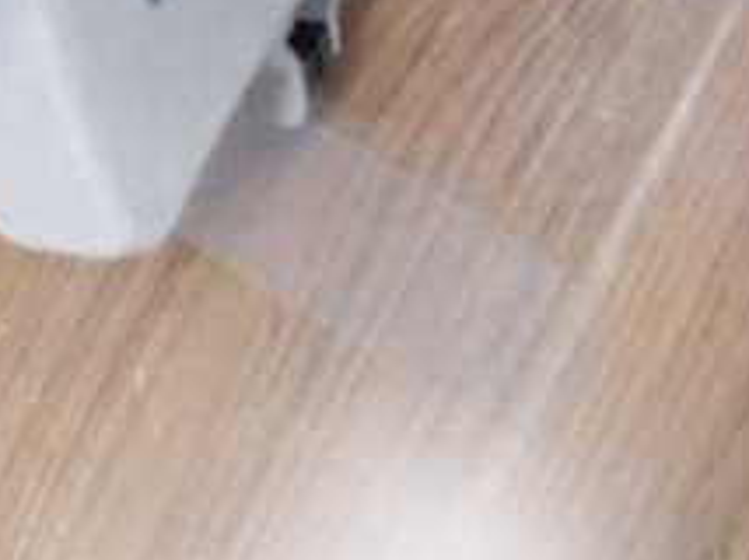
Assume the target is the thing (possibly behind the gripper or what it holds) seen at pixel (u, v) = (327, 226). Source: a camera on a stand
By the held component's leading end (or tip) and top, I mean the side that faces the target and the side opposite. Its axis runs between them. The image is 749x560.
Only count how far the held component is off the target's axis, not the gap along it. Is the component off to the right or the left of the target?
It's off to the right.

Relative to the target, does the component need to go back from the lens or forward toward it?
Back from the lens, 11.0 mm.

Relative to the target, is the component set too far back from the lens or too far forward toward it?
Too far forward toward the lens, 11.0 mm.

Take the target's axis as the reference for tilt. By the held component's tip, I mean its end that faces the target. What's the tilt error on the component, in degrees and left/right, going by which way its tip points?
4° left
